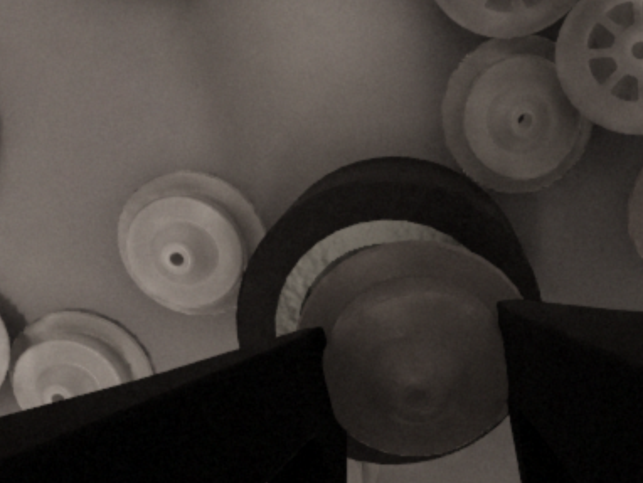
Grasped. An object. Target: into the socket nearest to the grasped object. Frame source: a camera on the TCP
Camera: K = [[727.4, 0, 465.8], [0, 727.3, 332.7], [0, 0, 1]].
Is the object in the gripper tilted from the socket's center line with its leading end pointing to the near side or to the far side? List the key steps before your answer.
If it were straight, the object would be seen about 22° from end-on
It's seen about 28° from end-on
Its tail end leans 28 - 22 = 6° to the far side, so its leading end points to the near side
Final answer: near side
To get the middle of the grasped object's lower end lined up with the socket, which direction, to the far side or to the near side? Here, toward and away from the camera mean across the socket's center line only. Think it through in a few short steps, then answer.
Leading end at x=416, y=349, socket at x=391, y=333
Gap along the axis ≈ 33.9 mm
Pushed straight in, it lands at x=420, y=270
Its miss has a component of 65.5 px to the near side
Scale that way ≈ 5.71 px/mm
Offset = 65.5 / 5.71 = 11.5 mm
Final answer: far side
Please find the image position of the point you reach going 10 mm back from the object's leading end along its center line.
x=417, y=392
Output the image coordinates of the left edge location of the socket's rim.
x=298, y=324
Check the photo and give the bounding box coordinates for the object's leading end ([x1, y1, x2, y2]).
[296, 236, 533, 446]
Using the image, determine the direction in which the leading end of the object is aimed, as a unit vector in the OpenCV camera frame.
[-0.07, -0.45, 0.89]
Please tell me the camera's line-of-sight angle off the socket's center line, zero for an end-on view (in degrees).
21 degrees
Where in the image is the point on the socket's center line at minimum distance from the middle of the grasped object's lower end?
x=378, y=430
